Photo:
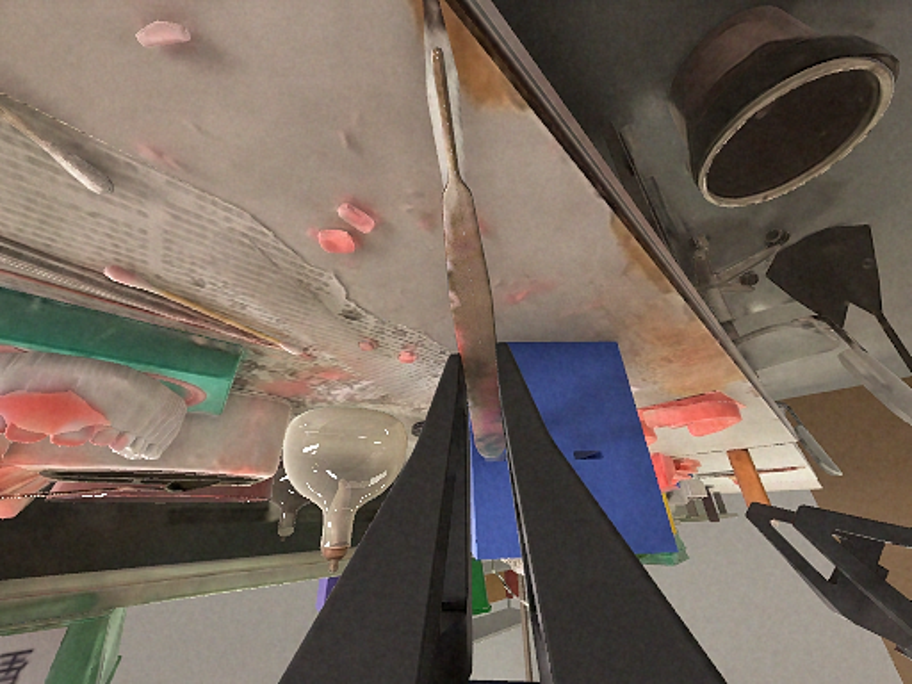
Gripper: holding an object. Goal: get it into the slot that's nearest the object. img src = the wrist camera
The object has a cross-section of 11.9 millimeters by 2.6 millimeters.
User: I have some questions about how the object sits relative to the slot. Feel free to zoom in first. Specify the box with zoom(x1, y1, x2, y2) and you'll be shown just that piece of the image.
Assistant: zoom(410, 350, 590, 530)
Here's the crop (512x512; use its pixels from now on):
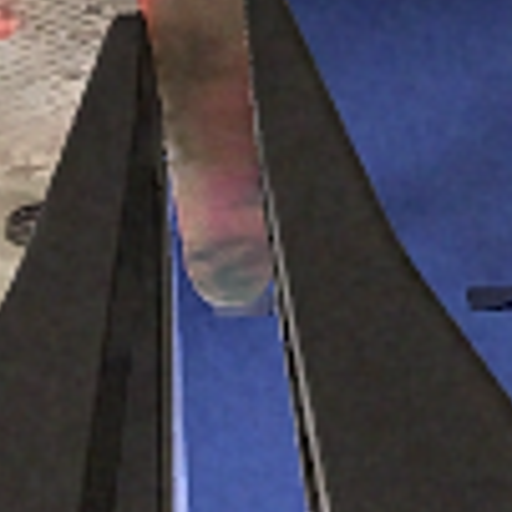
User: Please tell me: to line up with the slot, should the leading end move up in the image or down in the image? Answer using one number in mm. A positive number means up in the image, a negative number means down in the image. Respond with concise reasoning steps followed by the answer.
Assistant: Leading end at (234, 300), slot at (254, 304)
Gap along the axis ≈ 4.5 mm
Pushed straight in, it lands at (230, 305)
Its miss has a component of 0.9 px down in the image
Scale that way ≈ 6.93 px/mm
Offset = 0.9 / 6.93 = 0.1 mm
Answer: 0.1
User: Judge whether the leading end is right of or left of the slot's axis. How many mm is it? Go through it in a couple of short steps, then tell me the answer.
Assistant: Leading end at (234, 300), slot at (254, 304)
Gap along the axis ≈ 4.5 mm
Pushed straight in, it lands at (230, 305)
Its miss has a component of 24.0 px left
Scale that way ≈ 6.63 px/mm
Offset = 24.0 / 6.63 = 3.6 mm
Answer: 3.6 mm left
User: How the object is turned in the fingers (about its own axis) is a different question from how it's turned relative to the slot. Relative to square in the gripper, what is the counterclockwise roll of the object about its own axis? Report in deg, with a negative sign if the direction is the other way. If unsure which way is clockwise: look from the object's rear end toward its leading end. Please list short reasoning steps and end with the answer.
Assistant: Across its leading end, its midline runs from (213, 302) to (256, 299)
Square in the fingers, that would run from (213, 301) to (256, 299)
So it's rolled about 0°
Answer: 0
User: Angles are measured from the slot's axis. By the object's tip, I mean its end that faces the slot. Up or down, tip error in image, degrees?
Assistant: Down 19°
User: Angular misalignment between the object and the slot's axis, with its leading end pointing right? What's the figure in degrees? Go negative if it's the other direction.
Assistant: 10
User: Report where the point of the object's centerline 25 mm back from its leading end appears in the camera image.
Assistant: (222, 206)
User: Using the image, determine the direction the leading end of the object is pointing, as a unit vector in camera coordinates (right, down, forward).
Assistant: [0.14, 0.72, 0.67]
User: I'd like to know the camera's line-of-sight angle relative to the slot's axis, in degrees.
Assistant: 12
